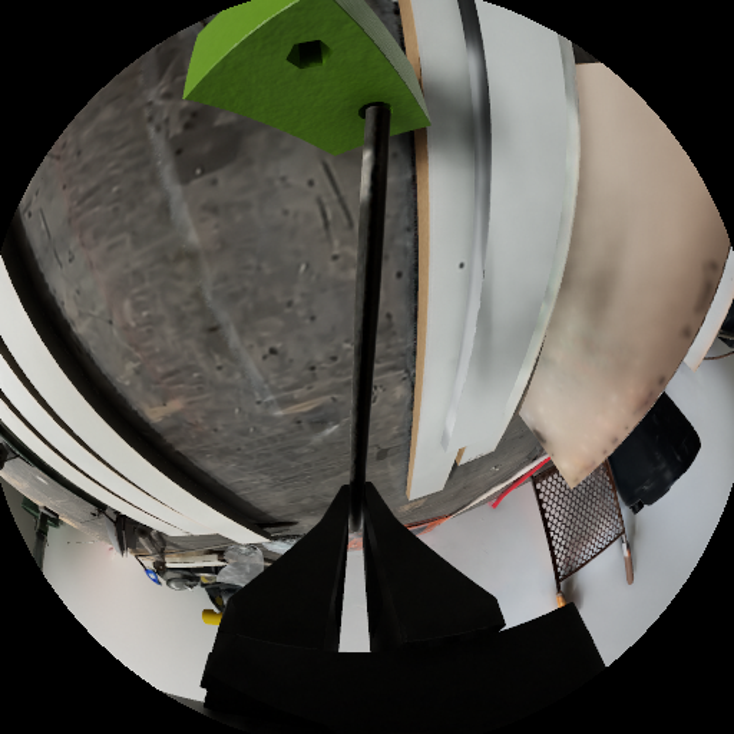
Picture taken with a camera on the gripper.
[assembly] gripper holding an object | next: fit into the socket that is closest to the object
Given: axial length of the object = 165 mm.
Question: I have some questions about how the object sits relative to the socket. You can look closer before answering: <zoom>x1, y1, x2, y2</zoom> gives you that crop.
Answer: <zoom>310, 70, 460, 220</zoom>
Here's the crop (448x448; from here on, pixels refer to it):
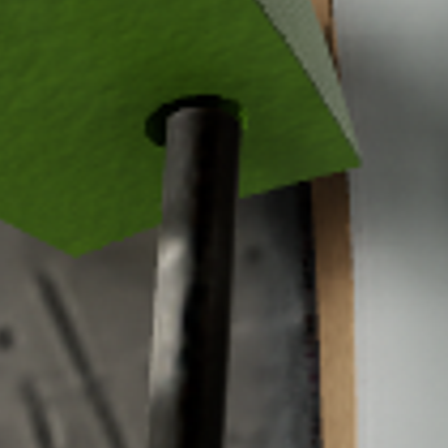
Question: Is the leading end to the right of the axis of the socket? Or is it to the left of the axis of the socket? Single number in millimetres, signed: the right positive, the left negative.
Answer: 0.7
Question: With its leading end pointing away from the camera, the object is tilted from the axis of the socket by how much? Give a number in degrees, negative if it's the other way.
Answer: -5
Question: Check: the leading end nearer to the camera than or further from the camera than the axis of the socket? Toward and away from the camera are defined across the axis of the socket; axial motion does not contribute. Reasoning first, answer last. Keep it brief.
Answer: Leading end at (204, 124), socket at (196, 123)
Gap along the axis ≈ 3.5 mm
Pushed straight in, it lands at (198, 99)
Its miss has a component of 23.5 px nearer to the camera
Scale that way ≈ 5.57 px/mm
Offset = 23.5 / 5.57 = 4.2 mm
Final answer: nearer
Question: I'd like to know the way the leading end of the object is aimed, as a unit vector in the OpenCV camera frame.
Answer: [0.06, -0.92, -0.40]
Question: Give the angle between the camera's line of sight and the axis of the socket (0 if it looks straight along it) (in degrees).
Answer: 53°
